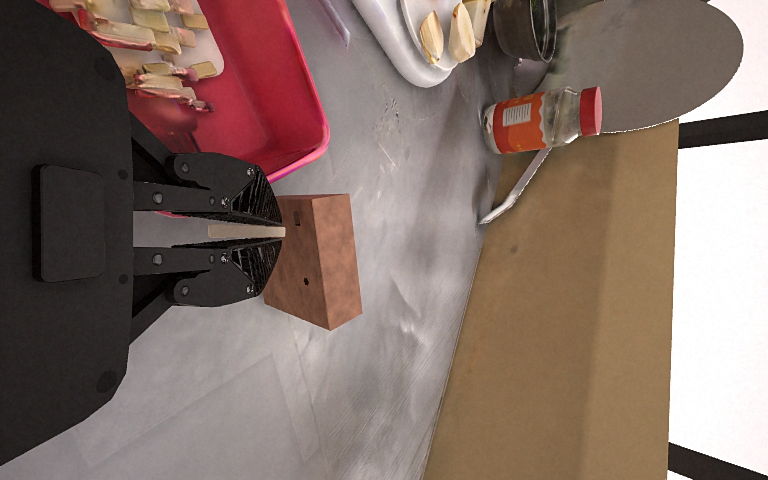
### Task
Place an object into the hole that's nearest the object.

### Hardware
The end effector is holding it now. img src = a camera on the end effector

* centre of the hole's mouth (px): x=296, y=218
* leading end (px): x=284, y=231
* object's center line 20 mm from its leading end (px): x=255, y=231
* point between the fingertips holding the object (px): x=275, y=231
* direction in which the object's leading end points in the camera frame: [0.65, -0.01, 0.76]
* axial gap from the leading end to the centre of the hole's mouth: 10.6 mm
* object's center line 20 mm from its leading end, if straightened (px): x=255, y=238
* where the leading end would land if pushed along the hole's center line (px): x=297, y=228

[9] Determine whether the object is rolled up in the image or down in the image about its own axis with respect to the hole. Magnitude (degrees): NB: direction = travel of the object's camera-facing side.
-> Can't tell exactly from this view: somewhere between 34 deg up and 5 deg down. I'd look again from closer, or from another side.

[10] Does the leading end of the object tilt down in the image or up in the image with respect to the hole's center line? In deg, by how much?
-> 12 deg down

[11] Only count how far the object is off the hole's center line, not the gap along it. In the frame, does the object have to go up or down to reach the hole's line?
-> It has to go up in the frame.

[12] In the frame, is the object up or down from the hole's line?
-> It's down from the line in the frame.

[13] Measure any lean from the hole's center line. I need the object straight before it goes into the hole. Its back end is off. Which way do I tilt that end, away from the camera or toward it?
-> Away from the camera.
